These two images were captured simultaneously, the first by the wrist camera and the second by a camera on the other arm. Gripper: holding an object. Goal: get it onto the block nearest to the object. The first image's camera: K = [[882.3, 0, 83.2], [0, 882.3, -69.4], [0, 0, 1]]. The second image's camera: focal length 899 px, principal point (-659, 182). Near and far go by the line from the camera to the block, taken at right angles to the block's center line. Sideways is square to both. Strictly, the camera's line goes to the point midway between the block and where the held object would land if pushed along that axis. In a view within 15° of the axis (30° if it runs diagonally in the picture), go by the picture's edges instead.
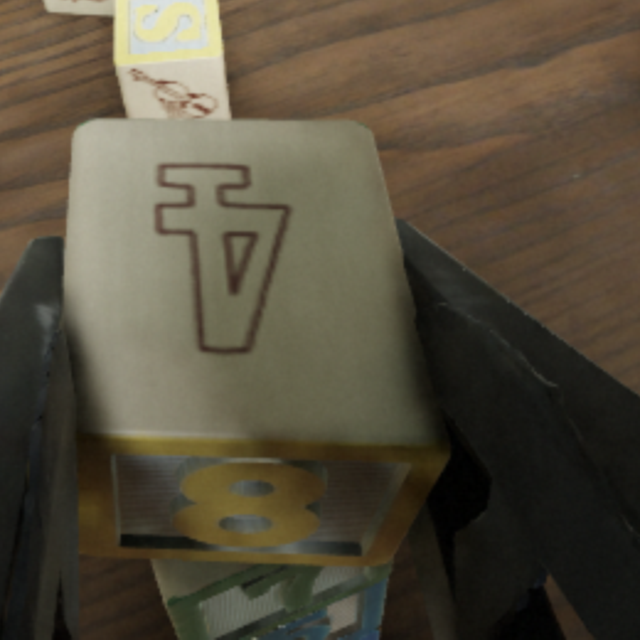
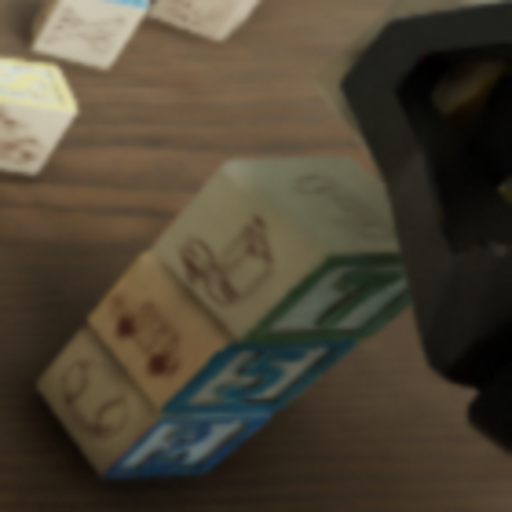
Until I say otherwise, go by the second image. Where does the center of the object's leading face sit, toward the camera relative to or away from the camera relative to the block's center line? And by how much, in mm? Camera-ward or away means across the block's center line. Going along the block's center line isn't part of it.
4.7 mm toward

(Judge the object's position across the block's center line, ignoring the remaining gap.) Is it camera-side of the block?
Yes.

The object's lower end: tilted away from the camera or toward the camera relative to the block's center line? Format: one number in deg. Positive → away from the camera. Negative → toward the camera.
-4.5

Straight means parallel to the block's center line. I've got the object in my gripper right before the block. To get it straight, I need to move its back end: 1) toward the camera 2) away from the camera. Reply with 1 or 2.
1

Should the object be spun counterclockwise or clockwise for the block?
Counterclockwise

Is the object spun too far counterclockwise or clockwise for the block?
Clockwise

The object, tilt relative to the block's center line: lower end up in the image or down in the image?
up
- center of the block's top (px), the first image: (231, 420)
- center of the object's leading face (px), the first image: (217, 400)
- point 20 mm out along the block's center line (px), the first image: (219, 348)
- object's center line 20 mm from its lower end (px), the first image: (228, 311)
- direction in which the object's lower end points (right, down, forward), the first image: [0.05, 0.76, 0.64]
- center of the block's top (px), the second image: (342, 201)
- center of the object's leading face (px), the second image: (422, 147)
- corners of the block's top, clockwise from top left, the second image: (223, 158), (350, 153), (476, 250), (334, 255)
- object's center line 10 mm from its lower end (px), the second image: (471, 109)
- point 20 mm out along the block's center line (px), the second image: (413, 130)
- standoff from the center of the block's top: 19.7 mm
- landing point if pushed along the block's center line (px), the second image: (350, 217)
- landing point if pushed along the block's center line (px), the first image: (230, 468)
